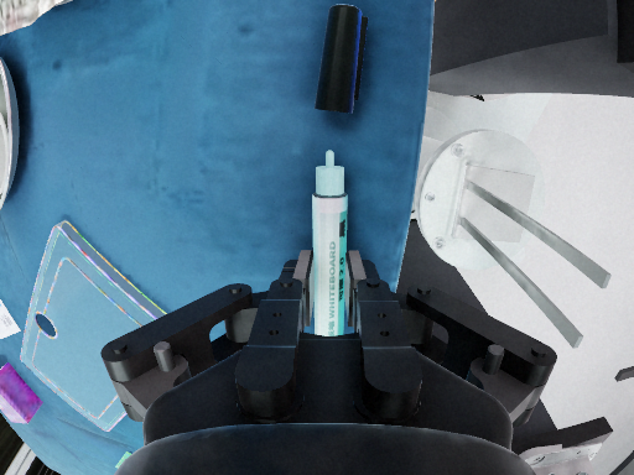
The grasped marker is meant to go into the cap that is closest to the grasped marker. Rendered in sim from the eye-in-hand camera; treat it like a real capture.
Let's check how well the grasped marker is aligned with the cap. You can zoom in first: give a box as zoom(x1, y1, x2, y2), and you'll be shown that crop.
zoom(230, 80, 420, 270)
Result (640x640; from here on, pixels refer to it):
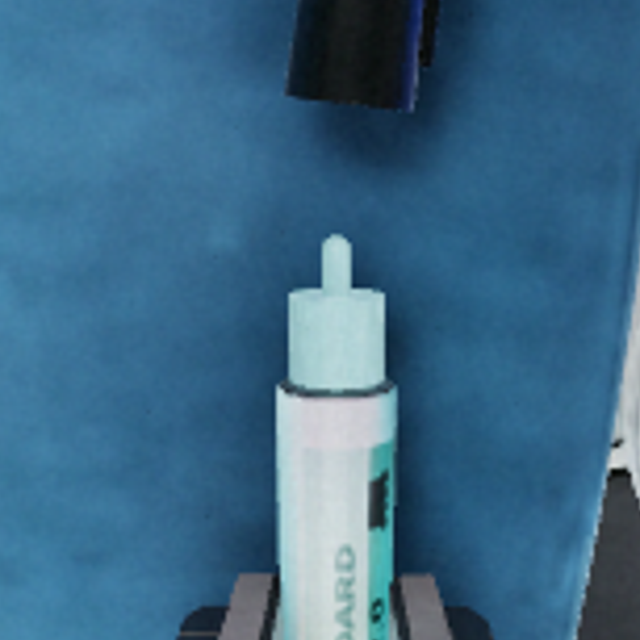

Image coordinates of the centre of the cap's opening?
(348, 104)

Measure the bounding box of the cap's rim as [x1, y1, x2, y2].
[293, 98, 403, 111]

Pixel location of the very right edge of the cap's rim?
(403, 111)

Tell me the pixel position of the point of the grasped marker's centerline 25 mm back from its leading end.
(336, 420)

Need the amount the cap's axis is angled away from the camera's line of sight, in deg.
89.9

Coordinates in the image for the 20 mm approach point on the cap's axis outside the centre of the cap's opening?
(329, 258)

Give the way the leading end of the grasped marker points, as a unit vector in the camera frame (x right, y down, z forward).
[-0.01, -0.93, -0.36]

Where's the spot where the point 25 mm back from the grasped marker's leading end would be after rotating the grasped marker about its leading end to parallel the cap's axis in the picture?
(314, 418)

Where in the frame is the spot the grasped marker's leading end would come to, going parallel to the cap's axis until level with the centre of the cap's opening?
(351, 104)

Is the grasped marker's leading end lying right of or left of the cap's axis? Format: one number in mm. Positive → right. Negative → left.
0.5

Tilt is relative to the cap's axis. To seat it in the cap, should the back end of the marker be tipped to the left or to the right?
left

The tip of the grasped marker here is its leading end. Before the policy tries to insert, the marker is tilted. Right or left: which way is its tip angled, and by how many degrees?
Left, 7.0 degrees
